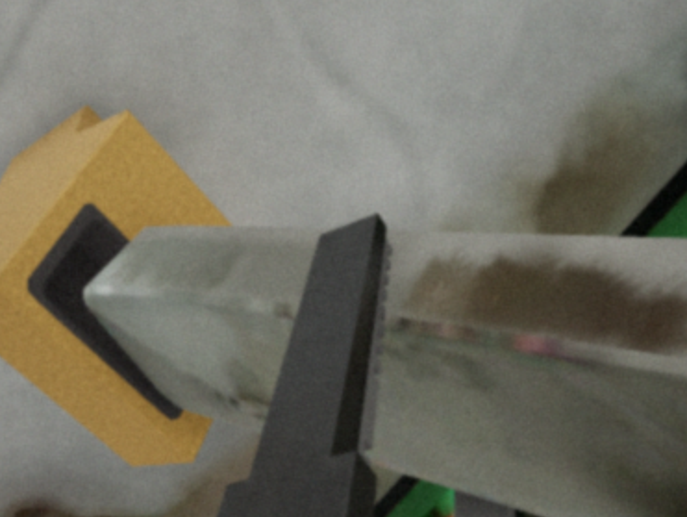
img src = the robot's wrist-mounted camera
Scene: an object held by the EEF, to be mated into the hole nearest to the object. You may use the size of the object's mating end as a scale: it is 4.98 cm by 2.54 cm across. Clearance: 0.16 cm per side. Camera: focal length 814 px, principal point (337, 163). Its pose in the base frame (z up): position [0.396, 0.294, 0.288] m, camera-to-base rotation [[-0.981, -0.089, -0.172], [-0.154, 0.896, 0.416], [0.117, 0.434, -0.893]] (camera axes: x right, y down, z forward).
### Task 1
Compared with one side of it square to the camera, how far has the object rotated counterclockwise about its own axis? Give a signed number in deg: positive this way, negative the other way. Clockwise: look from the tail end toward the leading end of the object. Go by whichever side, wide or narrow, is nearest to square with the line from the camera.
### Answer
-35
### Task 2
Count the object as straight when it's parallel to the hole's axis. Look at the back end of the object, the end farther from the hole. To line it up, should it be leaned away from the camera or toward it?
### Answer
Away
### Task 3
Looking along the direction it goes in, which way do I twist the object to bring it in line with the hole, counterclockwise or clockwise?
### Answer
Twist it 5° counterclockwise.
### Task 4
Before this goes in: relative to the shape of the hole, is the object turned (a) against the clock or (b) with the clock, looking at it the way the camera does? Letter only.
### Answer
b
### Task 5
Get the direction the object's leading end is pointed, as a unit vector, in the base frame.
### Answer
[0.55, 0.44, -0.71]
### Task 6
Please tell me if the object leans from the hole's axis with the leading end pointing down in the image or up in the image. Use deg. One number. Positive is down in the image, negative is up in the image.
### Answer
-12
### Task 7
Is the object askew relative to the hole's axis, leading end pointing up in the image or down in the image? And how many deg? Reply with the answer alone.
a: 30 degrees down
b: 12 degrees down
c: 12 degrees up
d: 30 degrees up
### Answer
c
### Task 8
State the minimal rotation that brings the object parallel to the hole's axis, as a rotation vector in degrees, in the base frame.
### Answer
[12, -10, 3]
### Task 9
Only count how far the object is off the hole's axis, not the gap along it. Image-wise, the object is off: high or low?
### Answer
Low
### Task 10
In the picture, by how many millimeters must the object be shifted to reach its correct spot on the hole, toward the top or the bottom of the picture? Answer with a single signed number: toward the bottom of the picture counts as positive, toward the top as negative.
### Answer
-2.7 mm
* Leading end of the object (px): (154, 317)
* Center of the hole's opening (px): (132, 313)
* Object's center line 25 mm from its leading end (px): (205, 326)
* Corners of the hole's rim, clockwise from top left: (94, 214), (210, 331), (169, 410), (38, 291)
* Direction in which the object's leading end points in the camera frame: [-0.69, 0.04, 0.72]
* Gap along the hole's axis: 8.2 mm
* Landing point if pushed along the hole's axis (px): (136, 321)
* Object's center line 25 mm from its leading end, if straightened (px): (214, 303)
